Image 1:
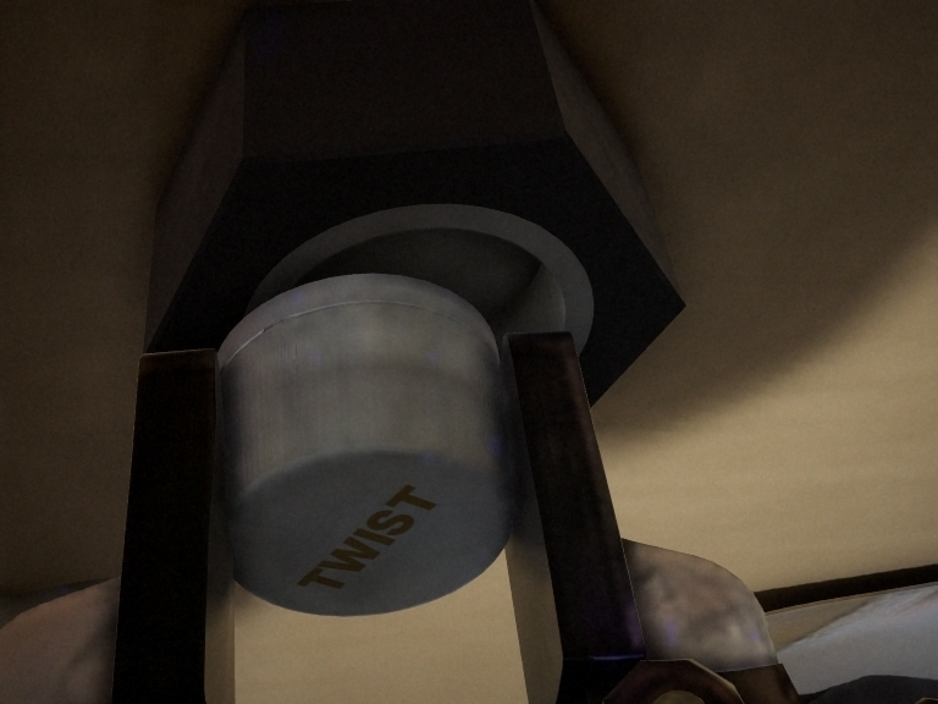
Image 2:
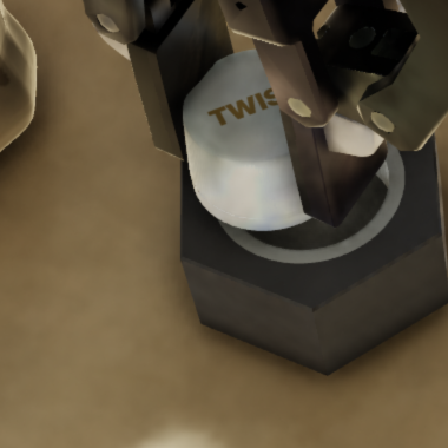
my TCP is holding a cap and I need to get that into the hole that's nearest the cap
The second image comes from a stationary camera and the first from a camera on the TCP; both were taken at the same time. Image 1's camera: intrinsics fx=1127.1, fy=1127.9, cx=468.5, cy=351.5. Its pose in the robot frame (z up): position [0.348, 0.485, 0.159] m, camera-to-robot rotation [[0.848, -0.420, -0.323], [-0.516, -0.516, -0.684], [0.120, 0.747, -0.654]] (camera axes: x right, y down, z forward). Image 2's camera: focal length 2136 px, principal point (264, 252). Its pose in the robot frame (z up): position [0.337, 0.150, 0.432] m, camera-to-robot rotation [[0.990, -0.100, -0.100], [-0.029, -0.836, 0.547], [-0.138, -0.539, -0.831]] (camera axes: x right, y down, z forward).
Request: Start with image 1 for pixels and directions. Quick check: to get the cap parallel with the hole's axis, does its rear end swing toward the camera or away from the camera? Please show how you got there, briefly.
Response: Leading end at (356, 377)
20 mm back along its center line: (368, 527)
If it were straight, that would be at (367, 531)
The difference has a component of 3.8 px toward the camera
At about 5.51 px/mm, that's 3.8 / 5.51 = 0.7 mm
Its rear end leans asin(0.7 / 20) = 2° that way, so its leading end points away from the camera
Answer: away

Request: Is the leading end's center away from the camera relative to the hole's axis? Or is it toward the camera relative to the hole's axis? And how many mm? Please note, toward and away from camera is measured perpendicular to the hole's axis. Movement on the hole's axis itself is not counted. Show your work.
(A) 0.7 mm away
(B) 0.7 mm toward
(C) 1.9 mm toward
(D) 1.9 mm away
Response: Image 1: leading end at (356, 377), hole at (419, 336)
Image 2: leading end at (269, 168), hole at (307, 183)
Let g be the gap along the axis, d the offset away from image 1's camera, and s the offset to the right in image 1
s ≈ -7.4 mm
In image 1 it looks 3.7 mm out along the axis: 0.74 g + 0.67 d + 0.03 s = 3.7
In image 2 it looks 4.6 mm out along the axis: 0.58 g - 0.64 d - 0.51 s = 4.6
Solving: g = 3.6 mm, d = 1.9 mm
Answer: D

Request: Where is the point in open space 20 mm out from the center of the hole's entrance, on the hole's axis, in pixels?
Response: (437, 483)

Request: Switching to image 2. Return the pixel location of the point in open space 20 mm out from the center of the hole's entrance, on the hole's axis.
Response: (295, 126)

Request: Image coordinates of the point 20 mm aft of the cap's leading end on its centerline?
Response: (258, 108)

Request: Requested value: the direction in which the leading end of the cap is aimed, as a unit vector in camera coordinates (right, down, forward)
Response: [0.11, 0.56, 0.82]

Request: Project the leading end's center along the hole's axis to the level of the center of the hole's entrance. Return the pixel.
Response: (272, 178)

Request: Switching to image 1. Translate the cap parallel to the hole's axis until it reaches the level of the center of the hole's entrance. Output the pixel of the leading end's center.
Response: (354, 353)

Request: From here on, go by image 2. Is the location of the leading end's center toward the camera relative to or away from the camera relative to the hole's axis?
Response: away

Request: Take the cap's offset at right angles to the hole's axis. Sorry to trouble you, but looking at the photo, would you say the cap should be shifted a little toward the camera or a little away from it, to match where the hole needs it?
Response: toward
